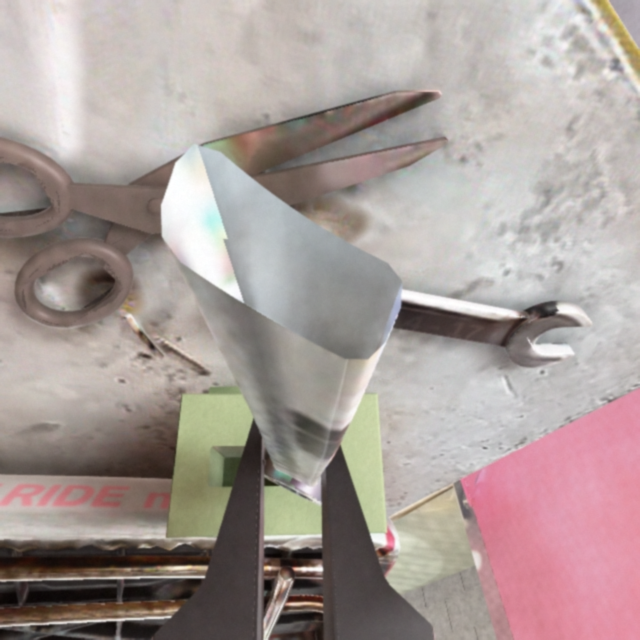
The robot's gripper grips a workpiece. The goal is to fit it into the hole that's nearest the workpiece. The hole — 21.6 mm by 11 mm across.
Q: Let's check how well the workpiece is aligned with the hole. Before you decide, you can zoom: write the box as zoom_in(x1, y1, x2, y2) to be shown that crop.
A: zoom_in(210, 370, 470, 630)
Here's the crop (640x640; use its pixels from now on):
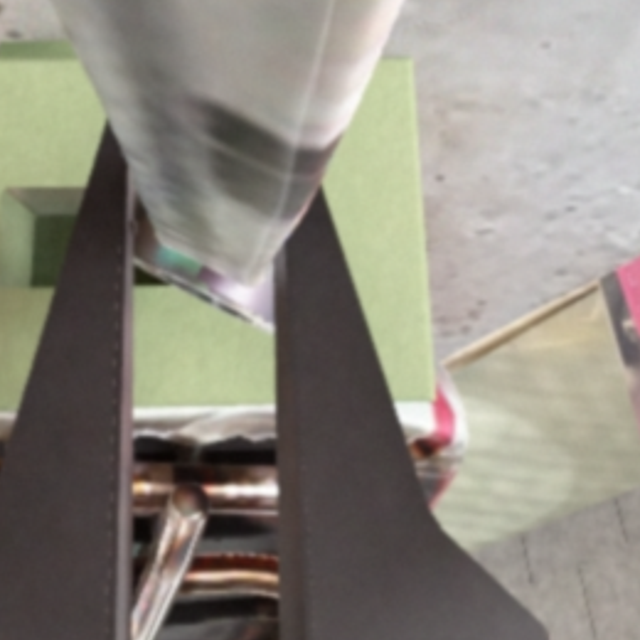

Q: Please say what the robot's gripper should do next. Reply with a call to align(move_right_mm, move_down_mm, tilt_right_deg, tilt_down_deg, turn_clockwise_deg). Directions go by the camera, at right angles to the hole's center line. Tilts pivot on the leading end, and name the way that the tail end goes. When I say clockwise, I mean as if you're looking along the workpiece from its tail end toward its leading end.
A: align(-13.7, -4.1, 2, 1, -27)

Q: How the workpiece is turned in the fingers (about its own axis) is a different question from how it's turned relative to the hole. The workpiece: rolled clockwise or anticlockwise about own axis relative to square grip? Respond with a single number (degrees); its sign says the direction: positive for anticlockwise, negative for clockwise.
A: -27

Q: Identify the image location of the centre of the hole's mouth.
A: [92, 235]

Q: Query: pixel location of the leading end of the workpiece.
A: [213, 261]

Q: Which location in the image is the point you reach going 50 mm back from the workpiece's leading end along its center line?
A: [199, 178]

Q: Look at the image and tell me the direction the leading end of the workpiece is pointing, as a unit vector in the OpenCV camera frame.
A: [-0.03, 0.42, 0.91]

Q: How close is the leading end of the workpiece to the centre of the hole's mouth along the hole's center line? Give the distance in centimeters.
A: Hard to tell from nearly end-on: probably 1.50 to 3.00 cm. A look from the side would settle it.

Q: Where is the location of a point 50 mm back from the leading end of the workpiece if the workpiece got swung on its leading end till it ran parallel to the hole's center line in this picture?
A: [227, 194]
